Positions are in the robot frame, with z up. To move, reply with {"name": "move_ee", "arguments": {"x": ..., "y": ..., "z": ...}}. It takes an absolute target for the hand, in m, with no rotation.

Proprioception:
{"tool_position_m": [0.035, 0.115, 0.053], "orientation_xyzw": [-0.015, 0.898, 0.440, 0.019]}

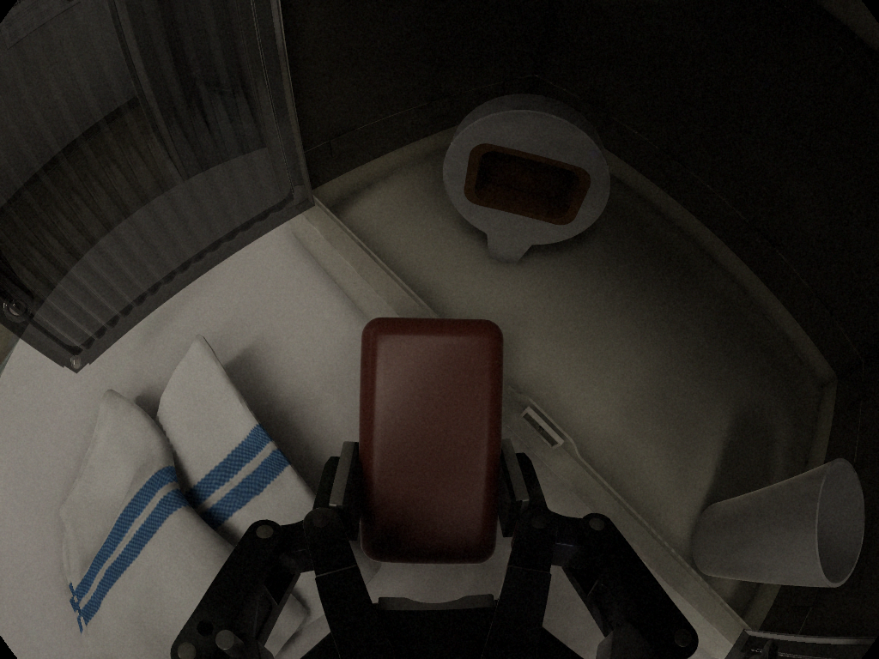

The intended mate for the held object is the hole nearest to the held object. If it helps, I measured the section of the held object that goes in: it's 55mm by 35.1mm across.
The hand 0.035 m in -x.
{"name": "move_ee", "arguments": {"x": 0.000, "y": 0.115, "z": 0.053}}
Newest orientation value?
[-0.015, 0.898, 0.440, 0.019]
